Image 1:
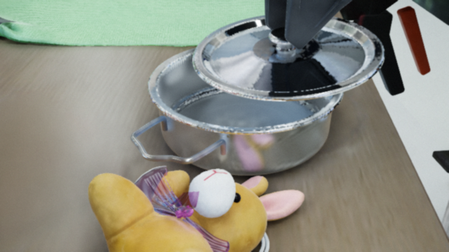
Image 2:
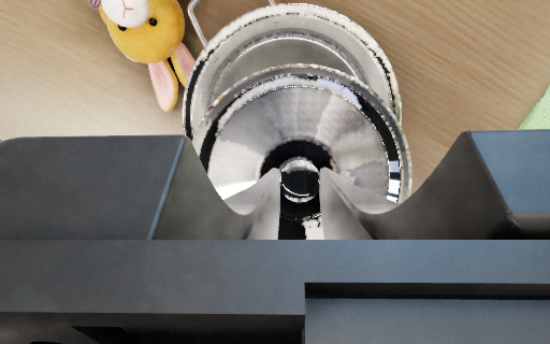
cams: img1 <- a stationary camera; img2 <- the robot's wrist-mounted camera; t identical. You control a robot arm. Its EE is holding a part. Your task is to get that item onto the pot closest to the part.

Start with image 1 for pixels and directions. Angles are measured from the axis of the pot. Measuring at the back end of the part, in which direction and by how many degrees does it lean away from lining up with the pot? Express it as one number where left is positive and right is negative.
+4.1°
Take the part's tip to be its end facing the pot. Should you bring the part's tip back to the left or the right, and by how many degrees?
The left, 4.1°
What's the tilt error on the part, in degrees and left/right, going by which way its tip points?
4.1° right
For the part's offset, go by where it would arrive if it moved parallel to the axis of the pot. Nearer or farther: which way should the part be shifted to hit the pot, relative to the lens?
Nearer
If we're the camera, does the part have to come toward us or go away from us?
toward us
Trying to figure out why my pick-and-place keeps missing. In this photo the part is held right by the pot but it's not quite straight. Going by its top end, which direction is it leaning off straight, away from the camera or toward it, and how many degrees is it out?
Toward the camera, 2.6°
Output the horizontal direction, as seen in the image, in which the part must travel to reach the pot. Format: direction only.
left
